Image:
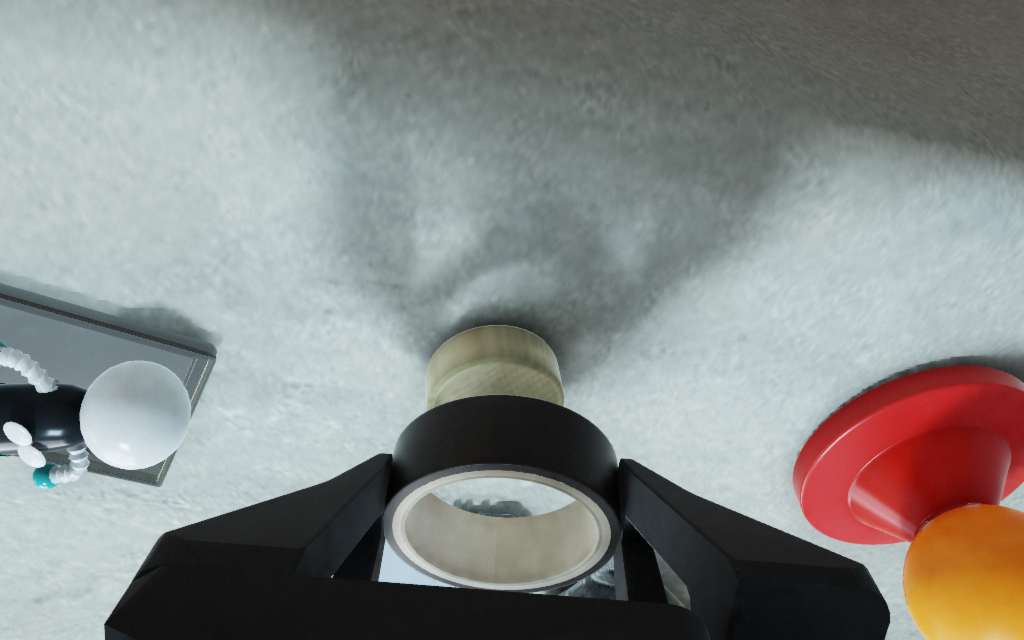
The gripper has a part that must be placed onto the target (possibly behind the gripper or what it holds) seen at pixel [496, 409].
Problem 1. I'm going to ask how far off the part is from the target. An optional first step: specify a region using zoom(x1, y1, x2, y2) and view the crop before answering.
zoom(360, 260, 730, 630)
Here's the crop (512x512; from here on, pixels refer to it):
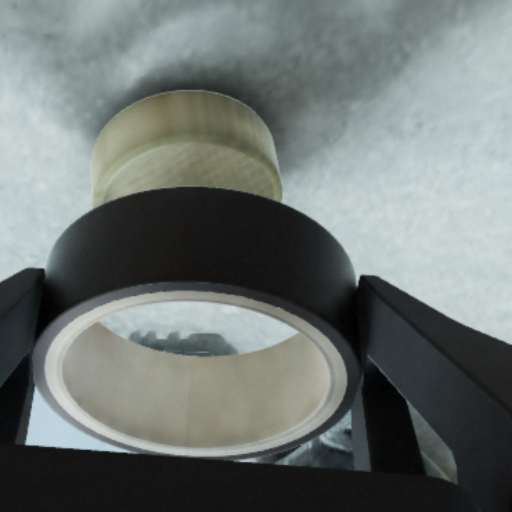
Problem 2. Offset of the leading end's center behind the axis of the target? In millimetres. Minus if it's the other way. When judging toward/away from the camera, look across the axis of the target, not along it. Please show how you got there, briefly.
Leading end at (200, 286), target at (188, 206)
Gap along the axis ≈ 17.0 mm
Pushed straight on, it lands at (190, 207)
Its miss has a component of 1.1 px away from the viewer
Scale that way ≈ 4.08 px/mm
Offset = 1.1 / 4.08 = 0.3 mm
So: 0.3
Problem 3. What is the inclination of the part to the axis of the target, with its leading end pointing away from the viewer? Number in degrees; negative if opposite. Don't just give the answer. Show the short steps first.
Leading end at (200, 286)
10 mm back along its center line: (197, 340)
If it were straight, that would be at (207, 338)
The difference has a component of 1.8 px away from the viewer
At about 4.04 px/mm, that's 1.8 / 4.04 = 0.4 mm
Its back end leans asin(0.4 / 10) = 2° that way, so its leading end points toward the viewer
So: -2
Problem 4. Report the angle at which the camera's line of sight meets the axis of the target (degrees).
47°
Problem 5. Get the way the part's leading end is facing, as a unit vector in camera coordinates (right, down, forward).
[0.04, -0.70, 0.72]
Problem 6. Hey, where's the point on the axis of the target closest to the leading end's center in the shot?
(199, 285)
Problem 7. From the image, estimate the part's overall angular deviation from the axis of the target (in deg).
9°
